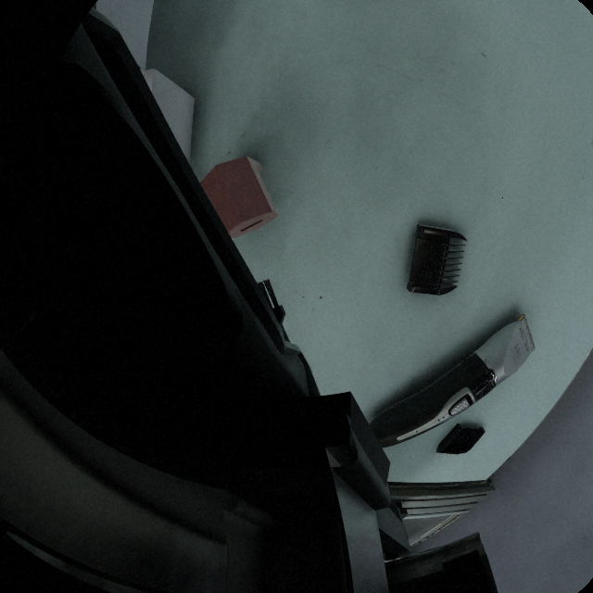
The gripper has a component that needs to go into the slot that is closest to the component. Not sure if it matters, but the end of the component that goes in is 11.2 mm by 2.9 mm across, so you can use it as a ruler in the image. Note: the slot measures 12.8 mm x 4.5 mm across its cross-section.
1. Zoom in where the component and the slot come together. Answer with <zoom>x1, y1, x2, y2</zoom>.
<zoom>120, 170, 270, 320</zoom>
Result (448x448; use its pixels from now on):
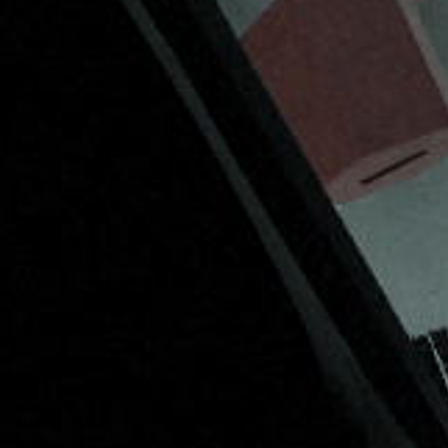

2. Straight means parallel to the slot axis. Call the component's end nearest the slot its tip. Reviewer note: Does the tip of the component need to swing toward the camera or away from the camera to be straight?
The tip needs to swing 5° toward the camera.

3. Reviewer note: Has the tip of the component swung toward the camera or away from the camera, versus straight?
The tip has swung 5° away from the camera.

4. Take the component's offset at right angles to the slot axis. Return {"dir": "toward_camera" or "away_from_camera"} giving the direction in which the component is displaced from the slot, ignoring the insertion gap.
{"dir": "toward_camera"}

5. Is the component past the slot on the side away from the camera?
No

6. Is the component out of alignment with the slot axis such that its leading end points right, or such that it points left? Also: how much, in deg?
right, 1 degree

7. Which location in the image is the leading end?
(409, 338)

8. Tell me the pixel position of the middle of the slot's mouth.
(393, 167)

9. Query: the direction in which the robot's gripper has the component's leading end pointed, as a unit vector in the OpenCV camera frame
[-0.39, -0.92, 0.01]

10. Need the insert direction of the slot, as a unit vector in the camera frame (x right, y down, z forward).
[-0.41, -0.91, -0.08]

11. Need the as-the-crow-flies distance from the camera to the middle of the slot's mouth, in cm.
14.6 cm

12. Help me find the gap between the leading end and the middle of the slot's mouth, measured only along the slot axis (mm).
28.4 mm

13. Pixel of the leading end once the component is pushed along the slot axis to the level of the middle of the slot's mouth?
(329, 159)

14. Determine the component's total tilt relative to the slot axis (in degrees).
5 degrees
